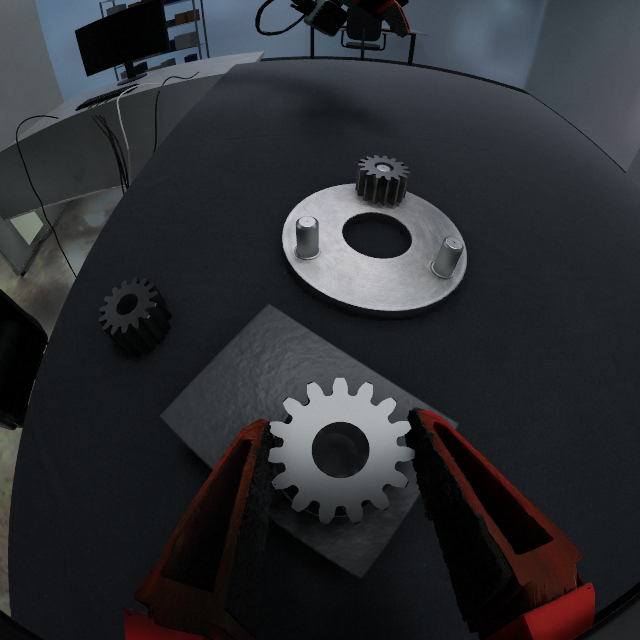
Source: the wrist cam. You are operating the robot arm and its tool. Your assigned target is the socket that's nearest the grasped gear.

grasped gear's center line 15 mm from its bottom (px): (338, 451)
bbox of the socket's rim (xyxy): [271, 398, 395, 517]
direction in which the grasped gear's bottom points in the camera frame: [-0.01, 0.46, 0.89]
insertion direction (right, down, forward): [-0.01, 0.55, 0.84]
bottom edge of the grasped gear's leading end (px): (335, 513)
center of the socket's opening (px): (333, 456)
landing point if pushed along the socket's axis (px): (334, 457)
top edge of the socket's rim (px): (332, 398)
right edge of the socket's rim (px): (395, 454)
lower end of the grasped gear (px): (335, 454)
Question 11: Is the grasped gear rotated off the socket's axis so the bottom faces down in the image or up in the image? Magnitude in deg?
6 degrees up
